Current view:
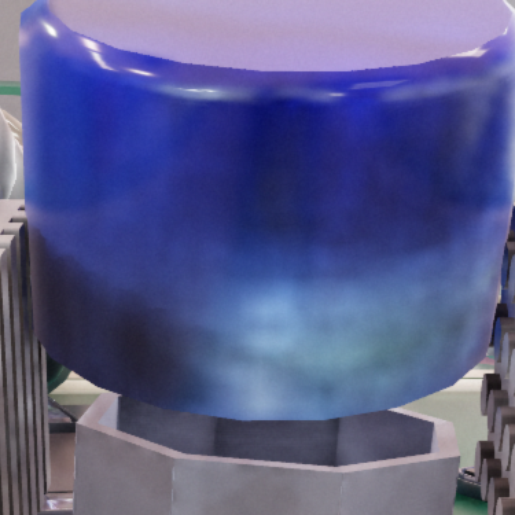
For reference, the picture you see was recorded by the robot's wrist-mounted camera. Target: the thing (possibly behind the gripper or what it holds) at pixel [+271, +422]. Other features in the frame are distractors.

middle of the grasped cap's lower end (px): (259, 310)
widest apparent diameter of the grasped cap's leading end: 462 px
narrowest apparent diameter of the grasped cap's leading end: 197 px
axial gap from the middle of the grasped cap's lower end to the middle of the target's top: 7.2 mm
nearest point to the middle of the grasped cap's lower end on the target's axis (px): (279, 321)
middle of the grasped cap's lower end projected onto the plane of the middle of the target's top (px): (251, 407)

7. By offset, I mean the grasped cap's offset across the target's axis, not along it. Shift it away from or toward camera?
Toward

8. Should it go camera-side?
Yes.

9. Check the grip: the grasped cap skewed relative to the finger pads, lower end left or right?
left

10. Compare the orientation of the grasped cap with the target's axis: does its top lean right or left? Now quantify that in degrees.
left, 1°

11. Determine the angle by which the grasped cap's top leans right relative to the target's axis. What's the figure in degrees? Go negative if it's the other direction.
-1

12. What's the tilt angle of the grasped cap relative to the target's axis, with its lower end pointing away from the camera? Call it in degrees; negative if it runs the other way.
16

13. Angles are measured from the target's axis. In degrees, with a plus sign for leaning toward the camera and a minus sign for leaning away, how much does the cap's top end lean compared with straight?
+16°
